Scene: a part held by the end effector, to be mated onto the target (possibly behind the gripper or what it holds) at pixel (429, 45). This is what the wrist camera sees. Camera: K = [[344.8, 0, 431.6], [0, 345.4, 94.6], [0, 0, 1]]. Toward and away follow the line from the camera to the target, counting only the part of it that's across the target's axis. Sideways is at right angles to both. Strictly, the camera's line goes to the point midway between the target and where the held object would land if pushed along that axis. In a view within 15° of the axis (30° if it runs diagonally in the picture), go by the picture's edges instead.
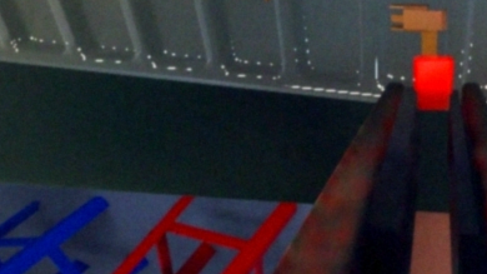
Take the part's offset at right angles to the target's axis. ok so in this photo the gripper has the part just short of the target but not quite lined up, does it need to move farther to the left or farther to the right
farther to the left
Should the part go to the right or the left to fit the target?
It should go to the left.
